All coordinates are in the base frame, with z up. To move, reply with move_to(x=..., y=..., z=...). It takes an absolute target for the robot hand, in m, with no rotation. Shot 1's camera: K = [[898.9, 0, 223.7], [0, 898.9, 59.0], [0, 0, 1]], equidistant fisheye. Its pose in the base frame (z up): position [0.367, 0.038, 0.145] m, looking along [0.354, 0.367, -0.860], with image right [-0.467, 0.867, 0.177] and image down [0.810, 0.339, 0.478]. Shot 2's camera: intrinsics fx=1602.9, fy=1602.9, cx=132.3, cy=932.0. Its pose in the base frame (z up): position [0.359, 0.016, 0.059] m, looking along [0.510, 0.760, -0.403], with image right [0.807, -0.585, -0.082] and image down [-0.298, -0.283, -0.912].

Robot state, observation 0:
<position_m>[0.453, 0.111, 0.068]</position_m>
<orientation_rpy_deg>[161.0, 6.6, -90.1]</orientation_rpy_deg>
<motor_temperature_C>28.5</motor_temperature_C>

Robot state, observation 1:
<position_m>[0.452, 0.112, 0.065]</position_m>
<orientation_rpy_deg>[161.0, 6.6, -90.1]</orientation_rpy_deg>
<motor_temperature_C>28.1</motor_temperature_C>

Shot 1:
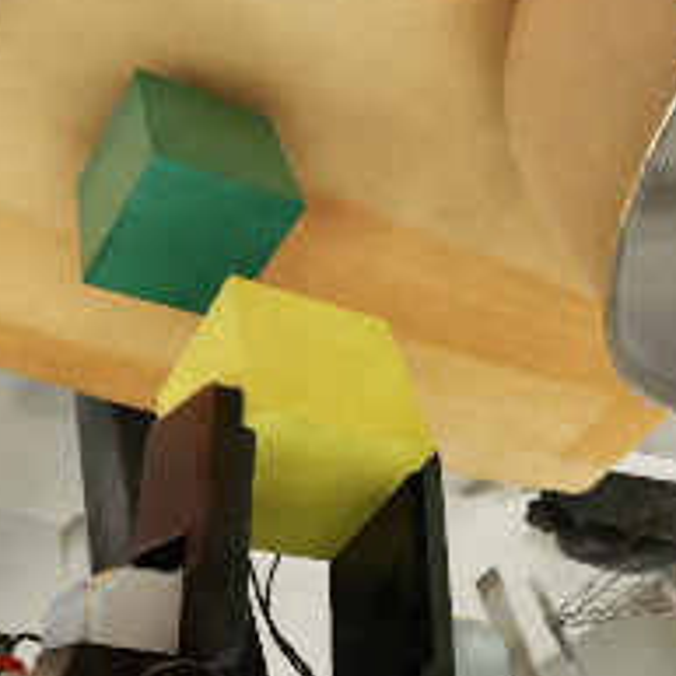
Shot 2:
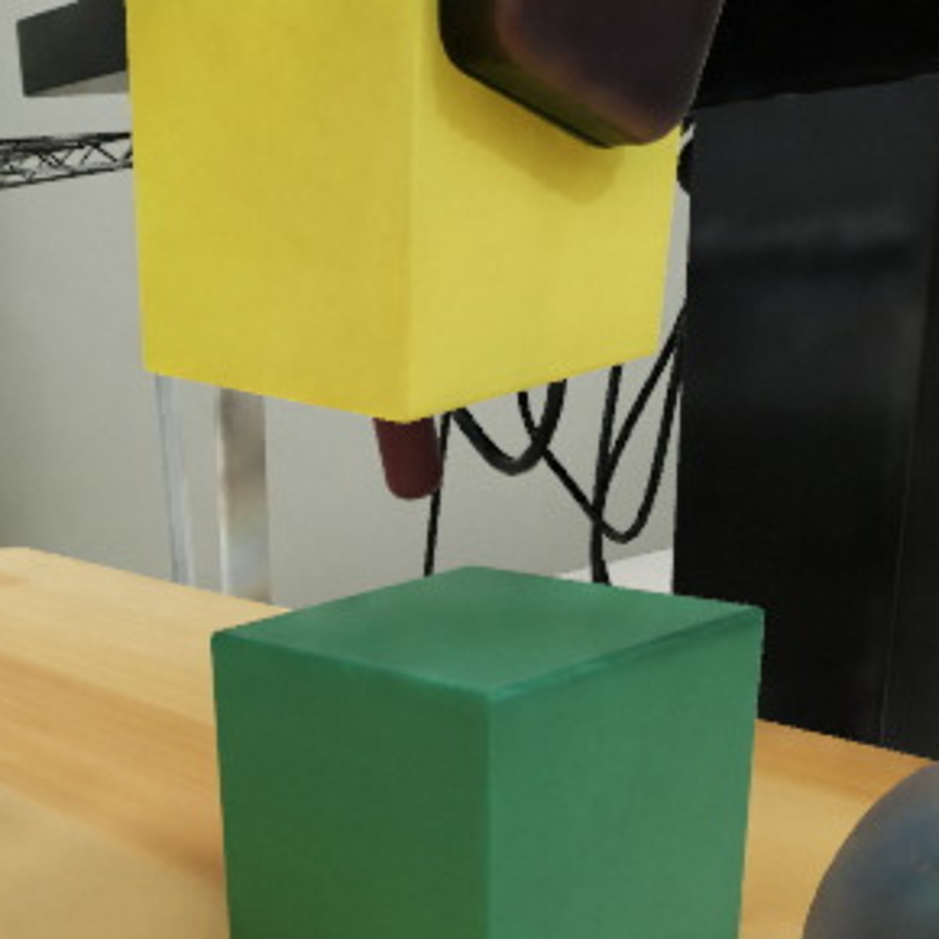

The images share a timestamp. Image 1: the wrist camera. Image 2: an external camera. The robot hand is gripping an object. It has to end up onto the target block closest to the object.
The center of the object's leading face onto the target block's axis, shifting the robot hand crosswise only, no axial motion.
move_to(x=0.446, y=0.098, z=0.065)
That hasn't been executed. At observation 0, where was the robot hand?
[0.453, 0.111, 0.068]
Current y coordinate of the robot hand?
0.112 m
